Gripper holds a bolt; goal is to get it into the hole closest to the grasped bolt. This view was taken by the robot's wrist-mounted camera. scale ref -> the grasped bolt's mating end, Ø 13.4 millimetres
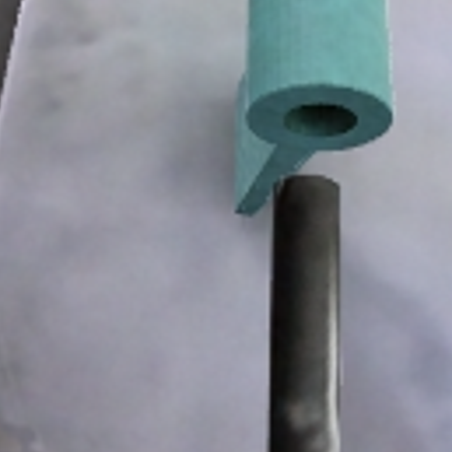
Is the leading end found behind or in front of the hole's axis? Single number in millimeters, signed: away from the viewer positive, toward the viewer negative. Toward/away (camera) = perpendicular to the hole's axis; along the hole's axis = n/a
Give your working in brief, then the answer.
Leading end at (306, 185), hole at (320, 121)
Gap along the axis ≈ 15.5 mm
Pushed straight in, it lands at (305, 116)
Its miss has a component of 4.6 px toward the viewer
Scale that way ≈ 2.28 px/mm
Offset = 4.6 / 2.28 = 2.0 mm
Answer: -2.0
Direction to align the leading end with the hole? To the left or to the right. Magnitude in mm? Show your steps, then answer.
Leading end at (306, 185), hole at (320, 121)
Gap along the axis ≈ 15.5 mm
Pushed straight in, it lands at (305, 116)
Its miss has a component of 14.2 px to the left
Scale that way ≈ 5.0 px/mm
Offset = 14.2 / 5.0 = 2.8 mm
Answer: 2.8 mm right
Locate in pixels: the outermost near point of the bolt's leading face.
(306, 172)
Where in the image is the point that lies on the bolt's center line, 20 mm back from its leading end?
(305, 283)
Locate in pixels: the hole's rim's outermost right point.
(357, 120)
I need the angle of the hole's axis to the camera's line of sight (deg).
62
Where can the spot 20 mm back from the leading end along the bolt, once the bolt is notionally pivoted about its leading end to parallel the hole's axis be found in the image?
(307, 281)
